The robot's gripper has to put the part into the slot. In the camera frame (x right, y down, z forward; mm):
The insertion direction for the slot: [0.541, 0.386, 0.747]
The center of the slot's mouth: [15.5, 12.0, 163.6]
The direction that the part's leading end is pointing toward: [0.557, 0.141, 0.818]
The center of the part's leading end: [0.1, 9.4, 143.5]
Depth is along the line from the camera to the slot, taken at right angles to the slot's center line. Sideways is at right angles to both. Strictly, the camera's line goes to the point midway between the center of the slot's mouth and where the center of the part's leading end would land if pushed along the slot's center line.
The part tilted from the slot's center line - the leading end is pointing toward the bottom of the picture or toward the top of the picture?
Up
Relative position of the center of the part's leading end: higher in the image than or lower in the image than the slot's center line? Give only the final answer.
Lower
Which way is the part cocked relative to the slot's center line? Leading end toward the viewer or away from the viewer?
Away
